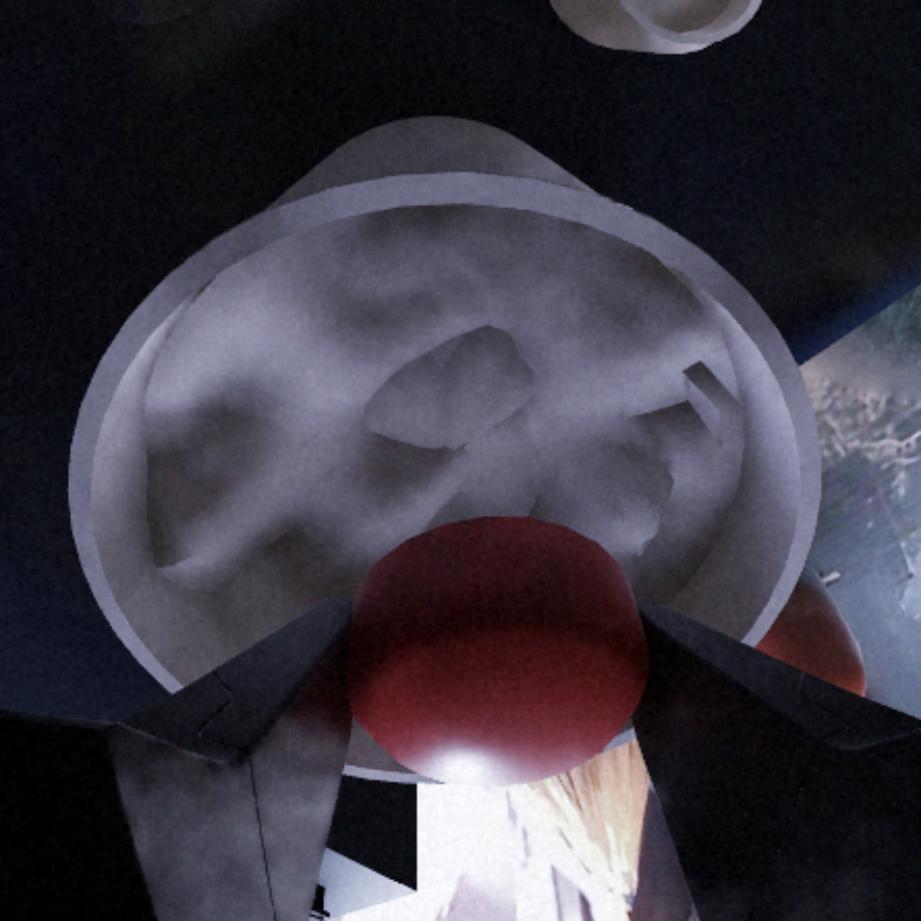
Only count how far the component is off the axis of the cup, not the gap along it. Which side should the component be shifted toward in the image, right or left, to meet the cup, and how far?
Left, 5.7 mm

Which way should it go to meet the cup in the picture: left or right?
Left

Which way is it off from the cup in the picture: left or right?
Right

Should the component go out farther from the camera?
No

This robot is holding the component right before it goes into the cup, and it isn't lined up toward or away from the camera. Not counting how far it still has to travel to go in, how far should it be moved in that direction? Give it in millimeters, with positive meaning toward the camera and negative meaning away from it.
+8.1 mm

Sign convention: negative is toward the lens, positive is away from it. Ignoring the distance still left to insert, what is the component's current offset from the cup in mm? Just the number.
8.1
